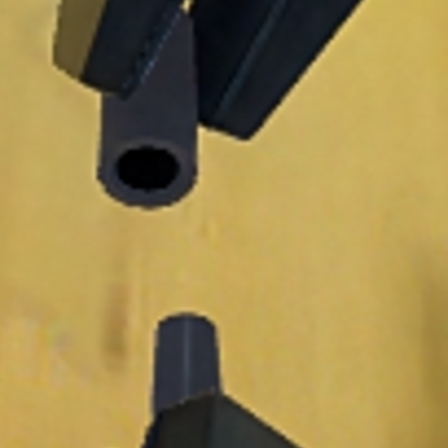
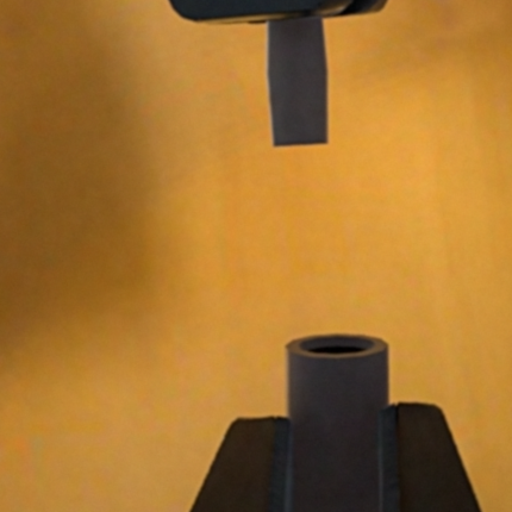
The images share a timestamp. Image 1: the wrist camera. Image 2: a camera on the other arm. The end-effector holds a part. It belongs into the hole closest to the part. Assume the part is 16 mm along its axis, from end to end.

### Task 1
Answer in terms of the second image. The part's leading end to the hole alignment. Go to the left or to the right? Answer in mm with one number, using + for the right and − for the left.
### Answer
3.0
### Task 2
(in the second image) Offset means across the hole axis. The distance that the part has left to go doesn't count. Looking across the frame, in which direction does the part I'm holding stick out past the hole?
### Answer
To the left.
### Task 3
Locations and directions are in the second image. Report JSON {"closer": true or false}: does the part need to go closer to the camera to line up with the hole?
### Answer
{"closer": false}
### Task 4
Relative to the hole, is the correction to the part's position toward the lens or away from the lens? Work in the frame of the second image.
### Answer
Away from the lens
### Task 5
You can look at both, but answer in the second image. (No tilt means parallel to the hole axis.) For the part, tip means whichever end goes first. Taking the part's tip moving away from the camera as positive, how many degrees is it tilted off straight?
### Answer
-4°
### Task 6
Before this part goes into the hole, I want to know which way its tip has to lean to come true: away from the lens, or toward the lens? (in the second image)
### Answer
Away from the lens
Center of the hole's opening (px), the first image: (148, 173)
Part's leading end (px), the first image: (186, 330)
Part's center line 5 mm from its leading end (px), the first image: (186, 389)
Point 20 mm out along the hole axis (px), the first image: (138, 369)
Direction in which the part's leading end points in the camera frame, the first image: [0.01, -0.70, 0.72]
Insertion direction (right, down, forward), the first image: [0.04, -0.63, 0.77]
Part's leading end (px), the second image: (300, 145)
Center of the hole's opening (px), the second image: (336, 346)
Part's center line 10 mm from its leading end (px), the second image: (294, 24)
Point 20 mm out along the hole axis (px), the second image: (337, 101)
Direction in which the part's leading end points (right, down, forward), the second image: [0.05, 0.98, -0.17]
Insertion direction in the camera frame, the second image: [0.00, 0.99, -0.10]
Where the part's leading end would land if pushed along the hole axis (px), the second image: (299, 350)
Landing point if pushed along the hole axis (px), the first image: (188, 173)
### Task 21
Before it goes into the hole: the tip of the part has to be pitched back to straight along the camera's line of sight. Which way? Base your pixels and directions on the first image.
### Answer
Away from the lens
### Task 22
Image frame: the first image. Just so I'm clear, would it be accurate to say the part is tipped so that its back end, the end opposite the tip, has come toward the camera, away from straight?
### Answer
No
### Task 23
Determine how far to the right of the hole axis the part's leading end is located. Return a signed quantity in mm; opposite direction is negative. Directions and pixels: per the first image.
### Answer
3.4
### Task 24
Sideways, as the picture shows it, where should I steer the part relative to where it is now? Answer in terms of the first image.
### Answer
Further left
